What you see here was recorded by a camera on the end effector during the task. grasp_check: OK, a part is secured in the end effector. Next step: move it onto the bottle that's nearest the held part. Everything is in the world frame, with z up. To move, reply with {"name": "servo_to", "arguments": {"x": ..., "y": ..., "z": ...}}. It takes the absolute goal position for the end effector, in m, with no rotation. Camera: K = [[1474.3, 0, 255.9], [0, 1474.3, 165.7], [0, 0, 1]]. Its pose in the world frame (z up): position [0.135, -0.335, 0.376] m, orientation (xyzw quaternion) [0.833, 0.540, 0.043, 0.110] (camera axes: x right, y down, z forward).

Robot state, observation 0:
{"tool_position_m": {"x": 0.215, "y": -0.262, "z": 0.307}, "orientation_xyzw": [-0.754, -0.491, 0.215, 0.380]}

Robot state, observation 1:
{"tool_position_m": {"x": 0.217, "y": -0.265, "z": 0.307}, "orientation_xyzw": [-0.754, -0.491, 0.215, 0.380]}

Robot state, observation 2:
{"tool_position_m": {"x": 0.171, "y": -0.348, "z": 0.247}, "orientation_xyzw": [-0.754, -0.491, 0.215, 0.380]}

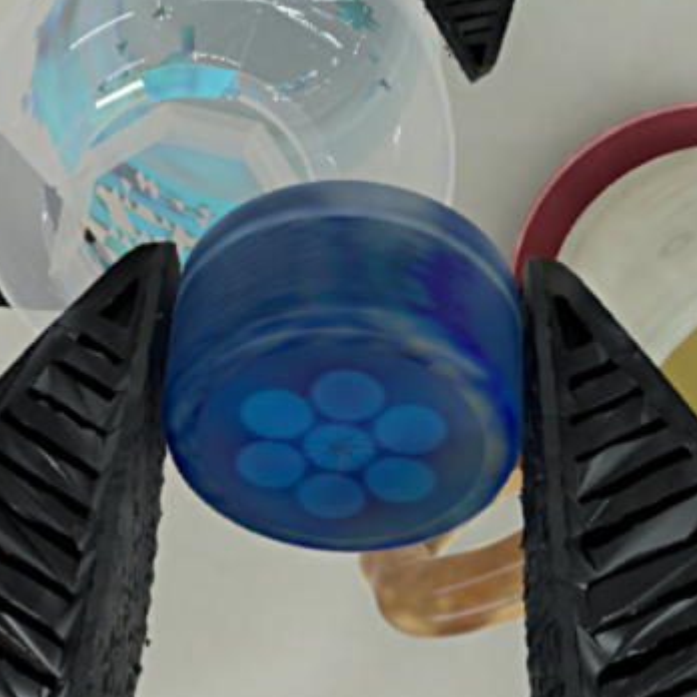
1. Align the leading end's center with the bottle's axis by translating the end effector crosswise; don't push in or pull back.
{"name": "servo_to", "arguments": {"x": 0.162, "y": -0.362, "z": 0.247}}
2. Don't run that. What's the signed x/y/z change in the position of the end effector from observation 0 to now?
{"x": -0.044, "y": -0.086, "z": -0.060}
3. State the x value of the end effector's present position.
0.171
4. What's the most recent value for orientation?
[-0.754, -0.491, 0.215, 0.380]
